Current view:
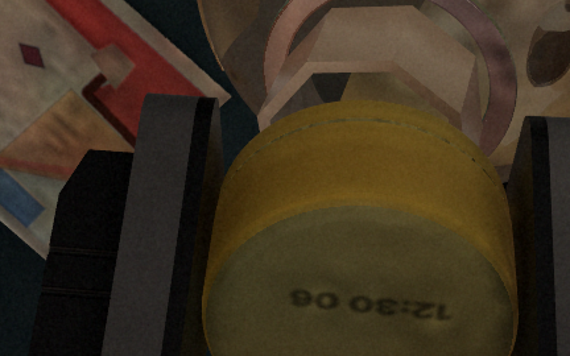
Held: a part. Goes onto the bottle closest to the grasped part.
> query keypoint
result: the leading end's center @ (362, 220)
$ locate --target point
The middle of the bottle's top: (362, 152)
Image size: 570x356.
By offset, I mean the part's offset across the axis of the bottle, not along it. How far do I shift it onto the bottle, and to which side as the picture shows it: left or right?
2.4 mm to the left
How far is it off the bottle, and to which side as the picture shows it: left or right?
2.4 mm to the right
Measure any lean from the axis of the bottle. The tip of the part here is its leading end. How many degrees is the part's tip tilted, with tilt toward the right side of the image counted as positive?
-10°
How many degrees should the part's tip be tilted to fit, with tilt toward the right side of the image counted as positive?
10°
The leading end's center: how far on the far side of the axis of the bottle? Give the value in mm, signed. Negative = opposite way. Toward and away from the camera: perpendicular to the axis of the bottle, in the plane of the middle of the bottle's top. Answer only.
-2.5
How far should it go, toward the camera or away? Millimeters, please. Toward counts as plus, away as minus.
-2.5 mm
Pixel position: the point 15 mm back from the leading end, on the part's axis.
(358, 316)
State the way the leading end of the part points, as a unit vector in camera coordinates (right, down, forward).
[0.05, -0.57, 0.82]
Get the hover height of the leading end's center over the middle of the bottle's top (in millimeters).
15.4 mm
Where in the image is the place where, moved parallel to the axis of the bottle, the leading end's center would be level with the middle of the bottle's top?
(388, 141)
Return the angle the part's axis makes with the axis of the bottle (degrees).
10°
